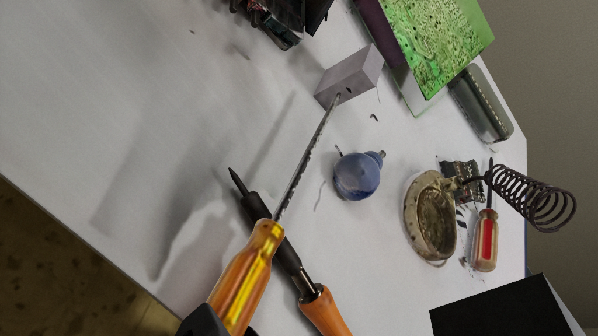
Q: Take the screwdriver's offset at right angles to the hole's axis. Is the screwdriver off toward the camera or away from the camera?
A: toward the camera
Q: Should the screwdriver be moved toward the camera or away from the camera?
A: away from the camera
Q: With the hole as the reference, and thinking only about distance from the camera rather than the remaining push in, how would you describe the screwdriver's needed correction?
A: Further from the camera
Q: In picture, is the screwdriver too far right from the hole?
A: No
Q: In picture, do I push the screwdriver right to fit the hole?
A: Yes
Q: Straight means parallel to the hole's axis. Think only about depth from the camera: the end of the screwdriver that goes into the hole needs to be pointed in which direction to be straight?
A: Away from the camera
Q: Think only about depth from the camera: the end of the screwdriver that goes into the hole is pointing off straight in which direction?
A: Toward the camera
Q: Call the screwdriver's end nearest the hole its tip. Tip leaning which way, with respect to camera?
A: Toward the camera.
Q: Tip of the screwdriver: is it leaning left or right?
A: Right.
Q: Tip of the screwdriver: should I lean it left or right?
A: Left.
